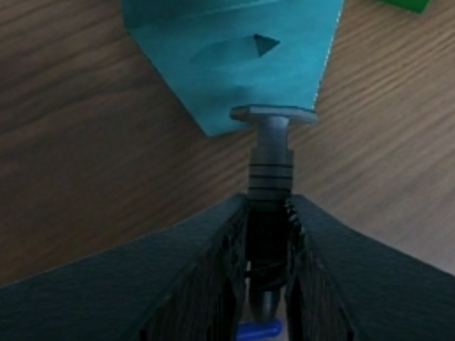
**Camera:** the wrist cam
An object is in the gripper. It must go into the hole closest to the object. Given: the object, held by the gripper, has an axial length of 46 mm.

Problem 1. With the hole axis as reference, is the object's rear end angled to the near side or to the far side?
Far side
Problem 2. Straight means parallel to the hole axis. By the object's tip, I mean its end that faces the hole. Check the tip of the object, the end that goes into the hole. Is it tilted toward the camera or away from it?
Toward the camera
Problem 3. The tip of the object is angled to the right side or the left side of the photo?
It is angled to the right side.
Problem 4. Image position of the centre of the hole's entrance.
[235, 51]
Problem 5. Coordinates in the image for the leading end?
[274, 109]
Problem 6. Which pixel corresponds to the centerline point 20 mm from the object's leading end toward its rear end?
[269, 193]
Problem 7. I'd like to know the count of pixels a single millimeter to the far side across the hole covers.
1.8
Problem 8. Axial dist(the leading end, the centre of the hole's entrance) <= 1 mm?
No
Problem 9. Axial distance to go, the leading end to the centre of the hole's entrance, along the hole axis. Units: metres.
0.0176 m
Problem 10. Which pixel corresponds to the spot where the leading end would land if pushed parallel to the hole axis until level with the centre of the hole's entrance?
[258, 47]
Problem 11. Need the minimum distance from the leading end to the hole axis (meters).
0.0063
